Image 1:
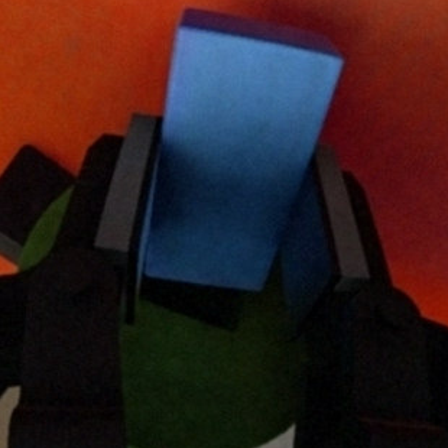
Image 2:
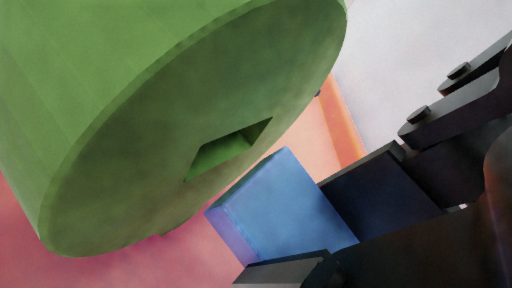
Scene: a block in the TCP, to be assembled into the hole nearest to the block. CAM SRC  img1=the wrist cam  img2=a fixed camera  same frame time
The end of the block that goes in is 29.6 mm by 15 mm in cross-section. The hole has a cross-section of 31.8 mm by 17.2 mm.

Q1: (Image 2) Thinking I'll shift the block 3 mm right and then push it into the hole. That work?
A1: Not yet. Tilt the block's rear end 4 degrees right and 15 degrees closer to the camera, pivoting on its leading end. Roll it 11 degrees clockwise, as seen from its rear end. Then make that move, and slide it straight in.
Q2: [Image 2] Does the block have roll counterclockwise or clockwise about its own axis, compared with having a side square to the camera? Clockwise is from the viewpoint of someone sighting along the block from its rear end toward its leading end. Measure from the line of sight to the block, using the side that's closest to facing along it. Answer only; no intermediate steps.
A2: Clockwise
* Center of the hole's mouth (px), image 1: (188,286)
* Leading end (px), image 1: (204,264)
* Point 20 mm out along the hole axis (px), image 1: (205,248)
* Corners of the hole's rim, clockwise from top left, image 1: (144,240), (249,280), (235,333), (122,291)
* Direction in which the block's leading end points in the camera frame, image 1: [-0.20, 0.78, 0.59]
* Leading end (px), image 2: (245,176)
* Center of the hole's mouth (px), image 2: (231,146)
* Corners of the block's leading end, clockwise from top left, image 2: (199,213), (262,158), (288,143), (220,203)
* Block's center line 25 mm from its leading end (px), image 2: (296,244)
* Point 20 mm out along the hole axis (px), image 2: (276,197)
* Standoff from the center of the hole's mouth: 10 mm
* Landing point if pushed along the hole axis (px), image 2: (225,153)
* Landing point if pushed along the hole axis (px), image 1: (196,281)
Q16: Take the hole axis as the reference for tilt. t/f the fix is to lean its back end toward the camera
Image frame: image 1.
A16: true
